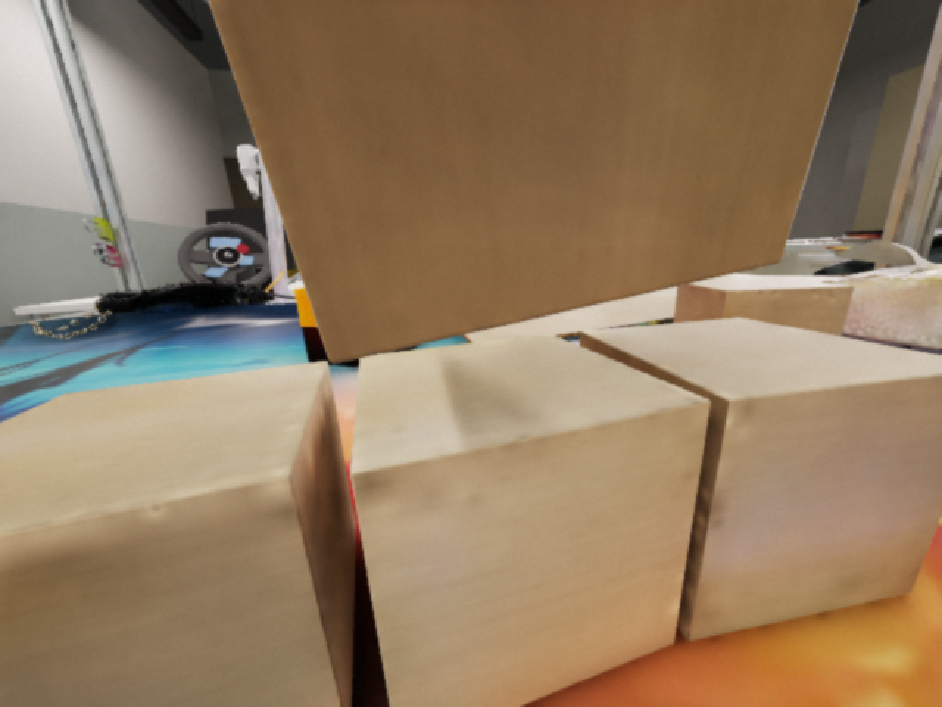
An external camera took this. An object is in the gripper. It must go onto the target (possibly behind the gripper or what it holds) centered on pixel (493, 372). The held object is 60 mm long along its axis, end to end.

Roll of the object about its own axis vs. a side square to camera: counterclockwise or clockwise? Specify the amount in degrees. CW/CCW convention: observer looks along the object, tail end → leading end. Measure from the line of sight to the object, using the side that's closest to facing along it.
counterclockwise, 21°
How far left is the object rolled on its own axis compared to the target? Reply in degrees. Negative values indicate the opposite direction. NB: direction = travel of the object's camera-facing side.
-1
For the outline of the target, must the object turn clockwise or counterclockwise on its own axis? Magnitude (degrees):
clockwise, 1°
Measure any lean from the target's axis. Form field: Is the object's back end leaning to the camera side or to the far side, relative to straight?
The back end leans 11° to the camera side.
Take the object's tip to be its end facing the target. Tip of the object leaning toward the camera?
No
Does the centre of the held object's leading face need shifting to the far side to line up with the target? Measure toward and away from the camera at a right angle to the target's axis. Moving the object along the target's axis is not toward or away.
yes
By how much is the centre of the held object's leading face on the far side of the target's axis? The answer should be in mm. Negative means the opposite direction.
-8
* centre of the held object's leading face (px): [500, 262]
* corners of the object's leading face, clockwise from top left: [342, 261], [561, 224], [782, 263], [330, 367]
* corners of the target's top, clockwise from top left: [358, 355], [550, 332], [715, 400], [347, 474]
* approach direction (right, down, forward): [0.05, 0.96, 0.28]
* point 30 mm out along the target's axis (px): [488, 232]
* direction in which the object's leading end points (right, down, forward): [0.11, 0.88, 0.46]
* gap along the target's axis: 24 mm
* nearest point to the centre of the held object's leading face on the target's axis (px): [489, 261]
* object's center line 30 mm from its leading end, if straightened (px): [495, 69]
